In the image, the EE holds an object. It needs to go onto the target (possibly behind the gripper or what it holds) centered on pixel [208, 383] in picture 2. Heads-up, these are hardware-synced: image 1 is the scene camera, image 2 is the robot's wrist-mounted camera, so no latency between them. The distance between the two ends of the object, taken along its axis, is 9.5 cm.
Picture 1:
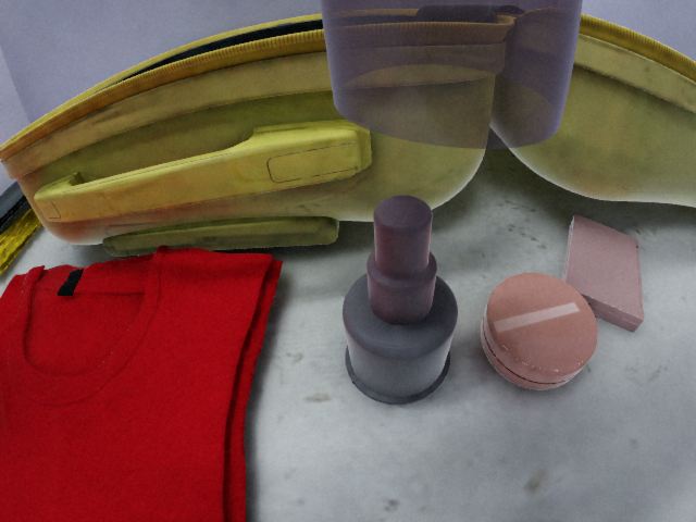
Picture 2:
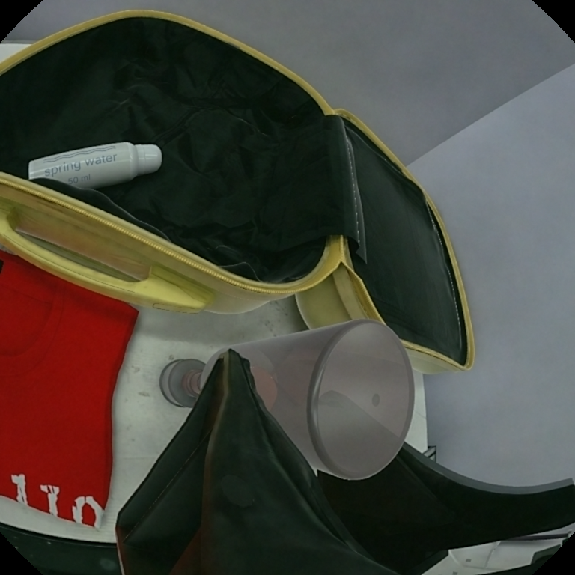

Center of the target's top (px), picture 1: (403, 209)
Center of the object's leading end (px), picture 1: (448, 93)
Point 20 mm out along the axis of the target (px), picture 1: (402, 139)
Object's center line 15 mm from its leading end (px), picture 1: (450, 28)
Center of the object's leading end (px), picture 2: (241, 386)
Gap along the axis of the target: 31 mm
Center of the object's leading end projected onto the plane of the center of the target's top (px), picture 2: (222, 386)
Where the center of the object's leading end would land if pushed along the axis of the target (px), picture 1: (440, 207)
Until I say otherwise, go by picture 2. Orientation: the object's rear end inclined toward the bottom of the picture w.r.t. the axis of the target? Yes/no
Yes
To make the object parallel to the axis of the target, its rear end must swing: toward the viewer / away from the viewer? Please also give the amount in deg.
Away, 1 degree
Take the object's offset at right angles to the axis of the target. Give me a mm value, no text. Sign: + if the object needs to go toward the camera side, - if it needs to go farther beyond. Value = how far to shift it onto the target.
10
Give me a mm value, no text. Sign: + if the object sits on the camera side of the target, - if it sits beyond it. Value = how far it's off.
-10
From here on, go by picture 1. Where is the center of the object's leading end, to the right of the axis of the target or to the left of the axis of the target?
Right
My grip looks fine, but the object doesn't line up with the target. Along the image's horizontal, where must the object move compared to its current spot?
To the left of it.
